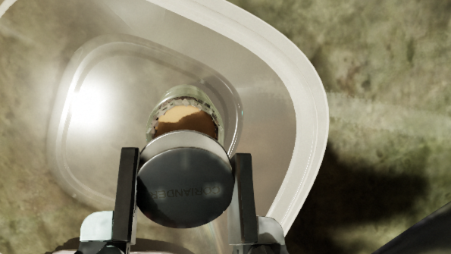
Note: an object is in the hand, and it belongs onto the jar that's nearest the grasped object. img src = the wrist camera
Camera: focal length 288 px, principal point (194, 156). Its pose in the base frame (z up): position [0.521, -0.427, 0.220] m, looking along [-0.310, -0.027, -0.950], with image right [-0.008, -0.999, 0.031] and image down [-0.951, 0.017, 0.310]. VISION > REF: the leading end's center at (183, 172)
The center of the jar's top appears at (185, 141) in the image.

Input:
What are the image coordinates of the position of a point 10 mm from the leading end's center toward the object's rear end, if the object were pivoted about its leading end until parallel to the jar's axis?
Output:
(183, 181)

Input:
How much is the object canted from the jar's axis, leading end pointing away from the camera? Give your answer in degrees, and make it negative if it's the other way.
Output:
-12.5

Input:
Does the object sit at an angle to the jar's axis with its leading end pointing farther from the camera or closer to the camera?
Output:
Closer

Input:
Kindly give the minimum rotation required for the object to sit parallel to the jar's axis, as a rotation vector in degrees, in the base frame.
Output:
[-3, 13, 0]

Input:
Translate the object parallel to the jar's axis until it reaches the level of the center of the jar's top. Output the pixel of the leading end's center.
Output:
(183, 166)

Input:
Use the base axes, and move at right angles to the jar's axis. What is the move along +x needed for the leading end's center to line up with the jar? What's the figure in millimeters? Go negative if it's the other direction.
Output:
+12.9

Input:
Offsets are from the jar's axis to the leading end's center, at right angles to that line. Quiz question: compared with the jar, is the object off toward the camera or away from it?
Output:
Away from it

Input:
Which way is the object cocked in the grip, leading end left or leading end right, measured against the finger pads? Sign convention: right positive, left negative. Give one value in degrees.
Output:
0.0

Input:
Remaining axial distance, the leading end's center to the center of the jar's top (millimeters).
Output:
7.9 mm

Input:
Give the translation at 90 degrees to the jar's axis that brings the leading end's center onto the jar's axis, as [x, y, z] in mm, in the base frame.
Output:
[12.9, -1.2, 0.0]

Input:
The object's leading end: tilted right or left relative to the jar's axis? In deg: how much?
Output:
Left, 2.8°

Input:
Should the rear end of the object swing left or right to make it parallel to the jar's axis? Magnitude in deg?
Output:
Left, 2.8°
